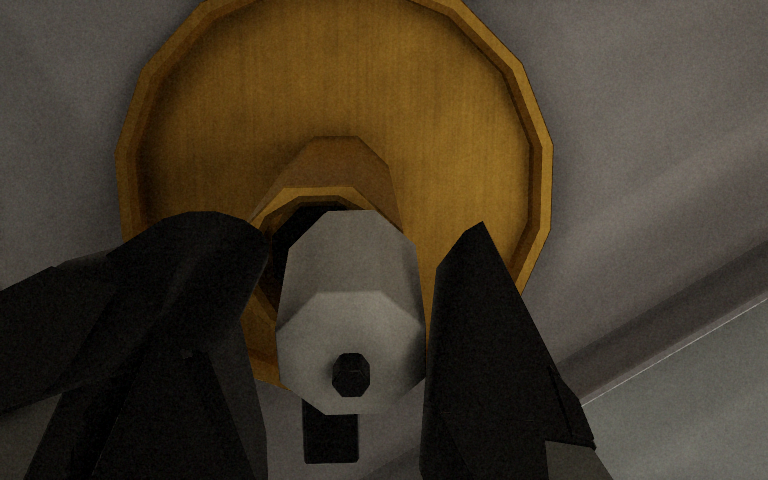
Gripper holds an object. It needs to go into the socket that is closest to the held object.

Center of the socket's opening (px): [321, 267]
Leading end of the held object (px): [353, 258]
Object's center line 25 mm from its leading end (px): [351, 372]
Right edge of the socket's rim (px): [390, 266]
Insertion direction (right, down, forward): [-0.02, -0.22, 0.97]
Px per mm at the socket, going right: 7.2
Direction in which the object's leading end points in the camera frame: [-0.02, -0.46, 0.89]
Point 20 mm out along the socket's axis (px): [311, 312]
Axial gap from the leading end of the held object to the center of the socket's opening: 5.3 mm
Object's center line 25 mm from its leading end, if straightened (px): [350, 319]
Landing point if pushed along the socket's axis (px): [354, 248]
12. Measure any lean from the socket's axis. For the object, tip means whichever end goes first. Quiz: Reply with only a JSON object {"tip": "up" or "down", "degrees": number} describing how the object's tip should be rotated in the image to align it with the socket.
{"tip": "down", "degrees": 14.2}
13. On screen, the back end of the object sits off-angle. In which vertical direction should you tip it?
Up
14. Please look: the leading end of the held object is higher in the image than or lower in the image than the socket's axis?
Higher
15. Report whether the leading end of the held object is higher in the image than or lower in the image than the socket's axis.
Higher
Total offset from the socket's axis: 5.3 mm
